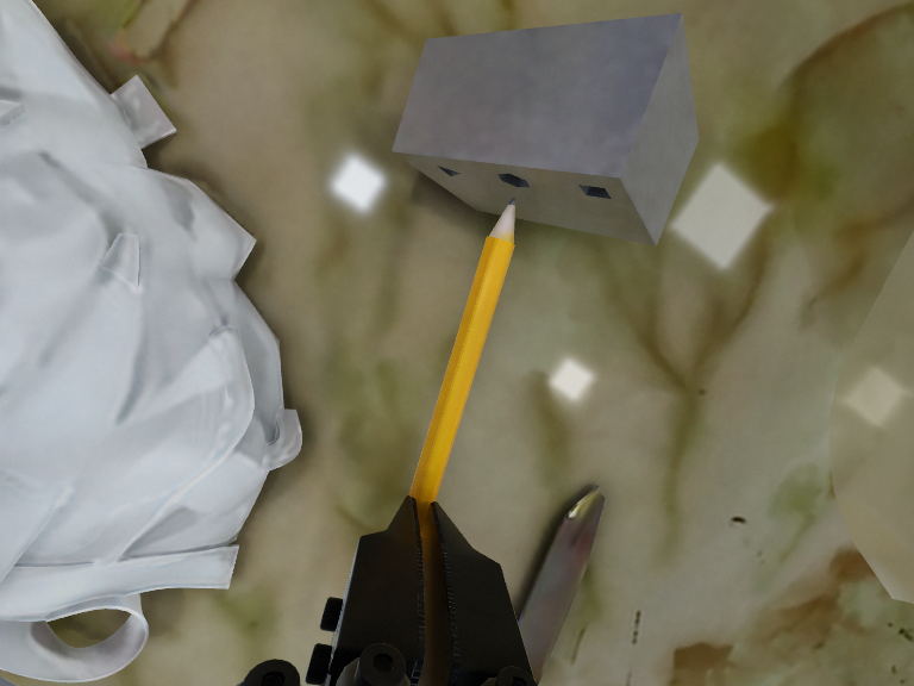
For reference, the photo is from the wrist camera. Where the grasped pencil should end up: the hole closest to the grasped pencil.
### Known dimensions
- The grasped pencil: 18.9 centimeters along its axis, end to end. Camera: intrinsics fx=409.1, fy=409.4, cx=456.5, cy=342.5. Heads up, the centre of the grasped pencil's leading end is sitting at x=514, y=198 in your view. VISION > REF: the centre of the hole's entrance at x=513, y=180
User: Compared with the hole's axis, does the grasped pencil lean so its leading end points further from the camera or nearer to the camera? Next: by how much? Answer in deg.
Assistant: nearer, 1 deg

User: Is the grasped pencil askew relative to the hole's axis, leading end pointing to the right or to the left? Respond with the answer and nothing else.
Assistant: left

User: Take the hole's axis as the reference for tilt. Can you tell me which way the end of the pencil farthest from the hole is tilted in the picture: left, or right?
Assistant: Right
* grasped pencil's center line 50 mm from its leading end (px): x=458, y=378
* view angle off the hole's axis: 74 deg
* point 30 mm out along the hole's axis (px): x=475, y=290
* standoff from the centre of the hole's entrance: 4 mm
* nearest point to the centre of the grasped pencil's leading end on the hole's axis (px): x=508, y=196
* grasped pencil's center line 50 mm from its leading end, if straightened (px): x=451, y=377
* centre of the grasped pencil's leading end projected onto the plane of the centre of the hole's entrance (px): x=519, y=181
